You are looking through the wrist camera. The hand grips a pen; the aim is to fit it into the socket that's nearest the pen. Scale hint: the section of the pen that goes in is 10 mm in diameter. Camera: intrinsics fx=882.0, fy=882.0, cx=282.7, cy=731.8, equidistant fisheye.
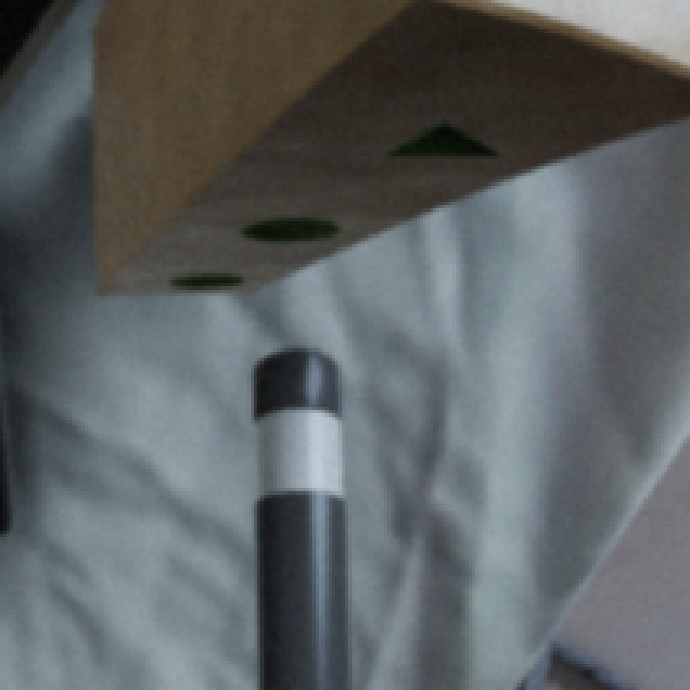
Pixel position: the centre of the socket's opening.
[290, 230]
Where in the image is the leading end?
[296, 363]
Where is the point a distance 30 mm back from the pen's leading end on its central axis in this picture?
[303, 625]
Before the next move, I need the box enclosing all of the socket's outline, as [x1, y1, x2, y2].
[240, 218, 341, 241]
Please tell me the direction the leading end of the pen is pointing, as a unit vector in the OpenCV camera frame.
[-0.02, -1.00, -0.01]
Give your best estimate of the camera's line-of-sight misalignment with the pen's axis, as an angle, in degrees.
66.5 deg
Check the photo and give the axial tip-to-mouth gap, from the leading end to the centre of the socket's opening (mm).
15.5 mm
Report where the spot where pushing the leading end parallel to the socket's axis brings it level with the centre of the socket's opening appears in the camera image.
[291, 231]
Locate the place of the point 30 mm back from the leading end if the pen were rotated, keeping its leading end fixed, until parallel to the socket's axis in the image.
[303, 621]
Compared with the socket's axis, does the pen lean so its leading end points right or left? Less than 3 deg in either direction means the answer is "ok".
ok
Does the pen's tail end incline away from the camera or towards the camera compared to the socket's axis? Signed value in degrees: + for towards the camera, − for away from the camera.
+18.7
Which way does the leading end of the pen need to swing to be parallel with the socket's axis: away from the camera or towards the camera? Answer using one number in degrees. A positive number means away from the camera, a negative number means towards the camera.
-18.7
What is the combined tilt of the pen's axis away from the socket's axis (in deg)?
18.7 deg
